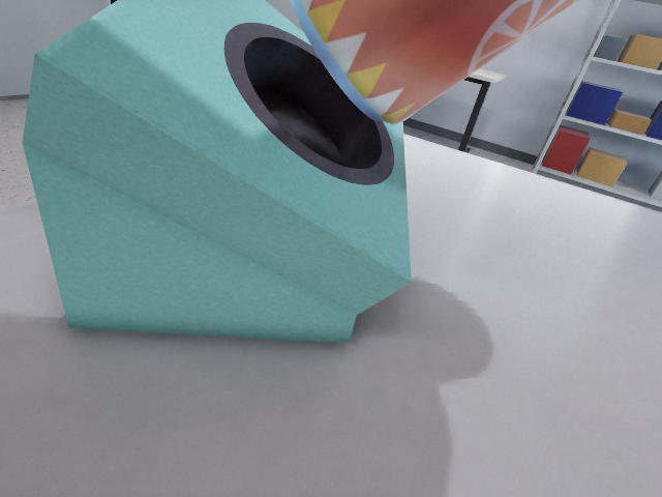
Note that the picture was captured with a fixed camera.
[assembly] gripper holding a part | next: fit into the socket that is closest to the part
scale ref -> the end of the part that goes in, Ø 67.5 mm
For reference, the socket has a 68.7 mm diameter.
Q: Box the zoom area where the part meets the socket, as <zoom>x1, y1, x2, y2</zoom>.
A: <zoom>150, 0, 460, 310</zoom>
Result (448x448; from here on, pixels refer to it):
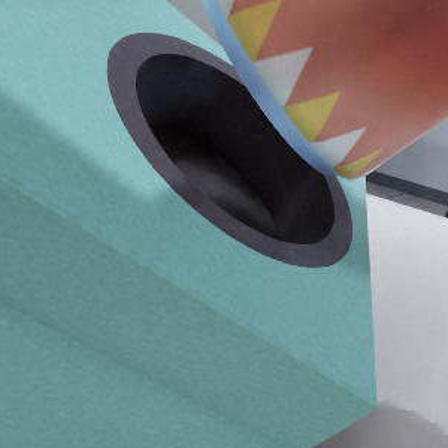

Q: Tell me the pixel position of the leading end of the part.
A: (270, 83)

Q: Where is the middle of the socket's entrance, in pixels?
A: (245, 146)

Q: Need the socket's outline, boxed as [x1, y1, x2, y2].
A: [136, 53, 334, 244]

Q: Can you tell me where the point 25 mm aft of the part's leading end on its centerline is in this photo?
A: (351, 15)

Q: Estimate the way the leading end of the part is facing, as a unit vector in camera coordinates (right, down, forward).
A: [-0.78, 0.45, 0.43]

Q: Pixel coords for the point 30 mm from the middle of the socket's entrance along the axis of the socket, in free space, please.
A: (315, 59)

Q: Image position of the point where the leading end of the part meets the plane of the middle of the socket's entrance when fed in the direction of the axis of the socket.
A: (231, 134)

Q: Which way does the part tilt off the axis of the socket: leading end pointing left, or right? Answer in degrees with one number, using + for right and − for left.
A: -13

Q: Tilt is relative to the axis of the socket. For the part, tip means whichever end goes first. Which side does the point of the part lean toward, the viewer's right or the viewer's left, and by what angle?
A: The viewer's left, 13°

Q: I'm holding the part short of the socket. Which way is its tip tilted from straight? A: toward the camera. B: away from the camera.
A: A

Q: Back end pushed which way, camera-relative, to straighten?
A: Toward the camera.
